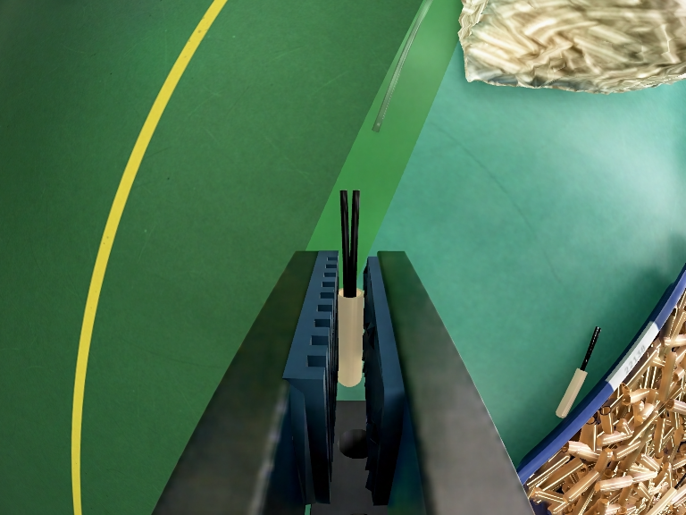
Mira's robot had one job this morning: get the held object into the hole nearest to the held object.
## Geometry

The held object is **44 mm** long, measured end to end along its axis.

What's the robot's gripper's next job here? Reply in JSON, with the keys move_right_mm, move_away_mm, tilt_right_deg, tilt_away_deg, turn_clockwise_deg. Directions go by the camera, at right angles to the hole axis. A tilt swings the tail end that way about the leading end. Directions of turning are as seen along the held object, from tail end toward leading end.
{"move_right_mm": 2.6, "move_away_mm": 3.2, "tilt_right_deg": 0, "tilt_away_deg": 0, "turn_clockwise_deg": 0}
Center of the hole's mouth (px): [357, 443]
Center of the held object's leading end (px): [349, 381]
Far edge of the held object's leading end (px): [349, 374]
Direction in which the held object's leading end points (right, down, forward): [0.00, 0.95, 0.31]
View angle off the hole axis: 41 degrees
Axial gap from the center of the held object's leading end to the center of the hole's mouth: 26 mm
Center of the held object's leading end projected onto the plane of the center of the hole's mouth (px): [348, 451]
